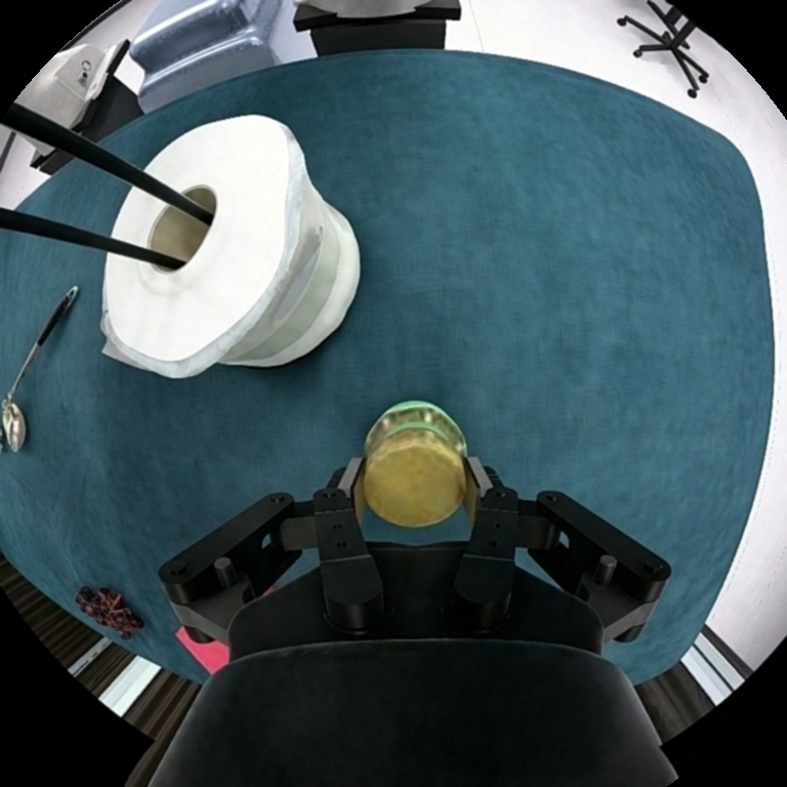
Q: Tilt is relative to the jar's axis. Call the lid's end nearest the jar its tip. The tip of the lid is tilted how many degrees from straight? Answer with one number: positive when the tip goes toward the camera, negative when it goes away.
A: +15°

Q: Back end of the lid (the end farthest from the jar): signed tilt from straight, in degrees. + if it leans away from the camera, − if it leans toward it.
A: 15°

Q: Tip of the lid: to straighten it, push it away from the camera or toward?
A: Away
